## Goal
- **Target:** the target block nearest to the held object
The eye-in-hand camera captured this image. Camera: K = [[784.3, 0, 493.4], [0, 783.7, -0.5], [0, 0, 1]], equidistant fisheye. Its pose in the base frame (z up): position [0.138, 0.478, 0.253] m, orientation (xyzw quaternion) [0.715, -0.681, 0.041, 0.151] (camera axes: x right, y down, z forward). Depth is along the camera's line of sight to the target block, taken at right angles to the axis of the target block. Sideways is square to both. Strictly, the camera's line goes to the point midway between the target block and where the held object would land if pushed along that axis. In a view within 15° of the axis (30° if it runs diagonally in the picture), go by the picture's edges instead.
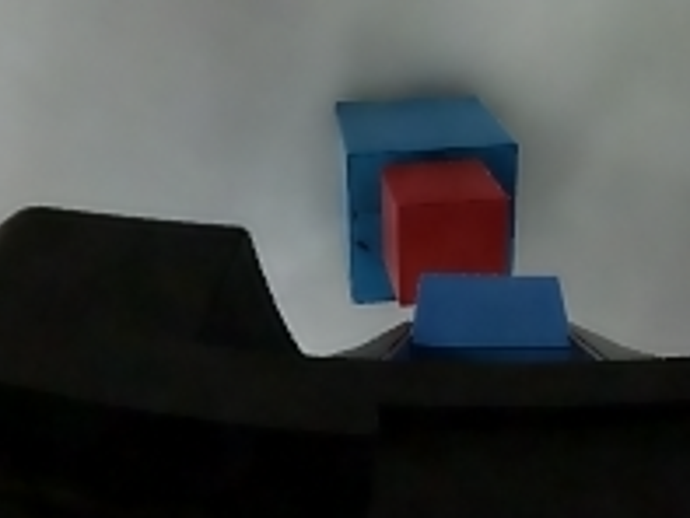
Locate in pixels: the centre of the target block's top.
(453, 254)
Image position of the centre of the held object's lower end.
(487, 331)
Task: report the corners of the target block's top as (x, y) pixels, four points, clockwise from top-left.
(396, 205), (510, 196), (506, 297), (399, 309)
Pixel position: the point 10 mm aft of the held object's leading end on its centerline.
(487, 356)
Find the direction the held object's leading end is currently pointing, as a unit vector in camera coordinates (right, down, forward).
[-0.01, -0.13, 0.99]
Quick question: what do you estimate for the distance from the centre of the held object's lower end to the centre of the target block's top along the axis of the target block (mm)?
33.7 mm
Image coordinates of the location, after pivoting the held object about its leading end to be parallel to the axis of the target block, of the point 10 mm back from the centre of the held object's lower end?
(499, 356)
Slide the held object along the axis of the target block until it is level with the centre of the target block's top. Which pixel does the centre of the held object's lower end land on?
(453, 261)
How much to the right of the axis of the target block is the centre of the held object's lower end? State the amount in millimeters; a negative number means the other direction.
-0.9
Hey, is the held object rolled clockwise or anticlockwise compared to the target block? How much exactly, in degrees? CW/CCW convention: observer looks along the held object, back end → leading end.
clockwise, 1°
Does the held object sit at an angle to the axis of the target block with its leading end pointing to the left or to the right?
right
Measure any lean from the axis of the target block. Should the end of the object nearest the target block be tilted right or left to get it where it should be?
left
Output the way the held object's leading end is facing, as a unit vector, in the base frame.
[-0.02, -0.25, -0.97]
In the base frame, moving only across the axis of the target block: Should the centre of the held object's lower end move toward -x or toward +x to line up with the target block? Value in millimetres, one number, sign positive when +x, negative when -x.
2.0
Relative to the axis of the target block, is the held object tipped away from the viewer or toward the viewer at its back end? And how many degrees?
toward, 7°
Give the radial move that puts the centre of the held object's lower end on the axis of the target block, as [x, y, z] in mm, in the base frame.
[2.0, 0.0, 0.0]
